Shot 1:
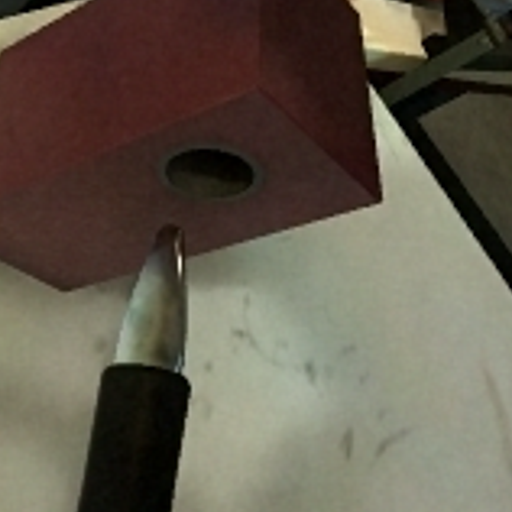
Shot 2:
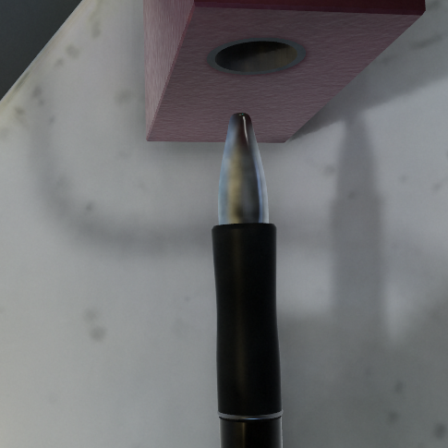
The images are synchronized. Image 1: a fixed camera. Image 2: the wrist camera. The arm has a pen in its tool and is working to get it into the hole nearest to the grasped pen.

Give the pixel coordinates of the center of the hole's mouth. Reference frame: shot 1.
(209, 174)
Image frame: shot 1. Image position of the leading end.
(171, 227)
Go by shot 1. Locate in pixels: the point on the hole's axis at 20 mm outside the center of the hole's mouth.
(197, 310)
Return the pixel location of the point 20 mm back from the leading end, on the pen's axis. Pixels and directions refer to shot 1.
(146, 384)
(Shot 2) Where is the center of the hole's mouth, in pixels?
(255, 57)
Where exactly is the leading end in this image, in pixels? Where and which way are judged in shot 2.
(239, 114)
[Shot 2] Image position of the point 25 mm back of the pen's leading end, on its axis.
(245, 259)
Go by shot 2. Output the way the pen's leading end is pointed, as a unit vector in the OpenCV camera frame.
[-0.04, -1.00, -0.01]
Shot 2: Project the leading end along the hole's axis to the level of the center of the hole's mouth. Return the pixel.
(238, 66)
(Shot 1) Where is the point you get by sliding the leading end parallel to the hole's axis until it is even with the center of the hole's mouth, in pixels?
(178, 177)
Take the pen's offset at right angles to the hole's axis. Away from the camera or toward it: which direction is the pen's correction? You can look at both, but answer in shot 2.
Toward the camera.
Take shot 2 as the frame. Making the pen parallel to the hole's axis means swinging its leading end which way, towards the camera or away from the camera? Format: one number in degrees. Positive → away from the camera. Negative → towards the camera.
4.0
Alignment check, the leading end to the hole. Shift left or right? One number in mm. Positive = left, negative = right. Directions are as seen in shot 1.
-4.7
